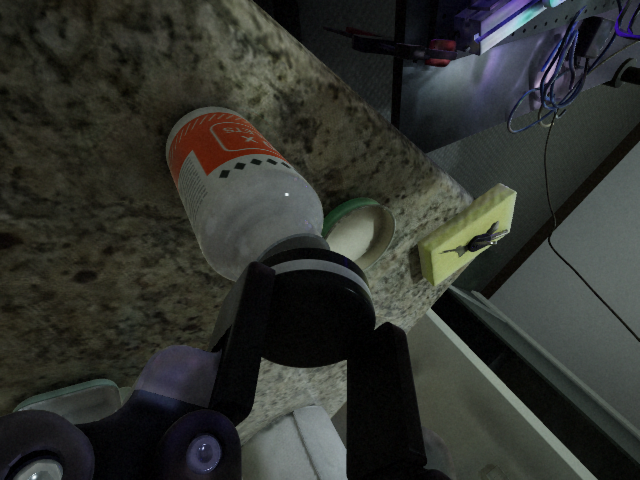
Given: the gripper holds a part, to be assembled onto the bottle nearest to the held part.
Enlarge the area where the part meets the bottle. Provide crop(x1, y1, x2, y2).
crop(210, 210, 390, 390)
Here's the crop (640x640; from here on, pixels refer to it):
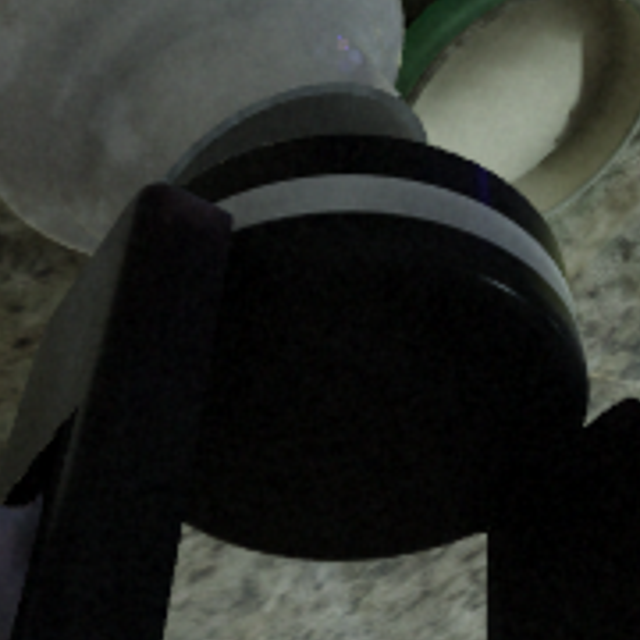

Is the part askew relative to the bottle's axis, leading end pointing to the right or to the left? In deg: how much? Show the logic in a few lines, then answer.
Leading end at [345, 304]
10 mm back along its center line: [346, 390]
If it were straight, that would be at [398, 384]
The difference has a component of 46.3 px to the left
At about 11.92 px/mm, that's 46.3 / 11.92 = 3.9 mm
Its tail end leans asin(3.9 / 10) = 23° that way, so its leading end points to the right
Final answer: 23° right

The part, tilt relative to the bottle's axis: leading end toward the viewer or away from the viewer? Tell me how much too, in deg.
13° away

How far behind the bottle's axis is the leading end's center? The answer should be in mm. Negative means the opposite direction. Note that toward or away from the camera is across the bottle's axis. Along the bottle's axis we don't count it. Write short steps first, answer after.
Leading end at [345, 304], bottle at [290, 215]
Gap along the axis ≈ 12.6 mm
Pushed straight on, it lands at [288, 215]
Its miss has a component of 1.1 px toward the viewer
Scale that way ≈ 6.61 px/mm
Offset = 1.1 / 6.61 = 0.2 mm
Final answer: -0.2
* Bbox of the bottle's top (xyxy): [135, 81, 429, 333]
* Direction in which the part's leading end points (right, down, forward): [-0.04, -0.60, 0.80]
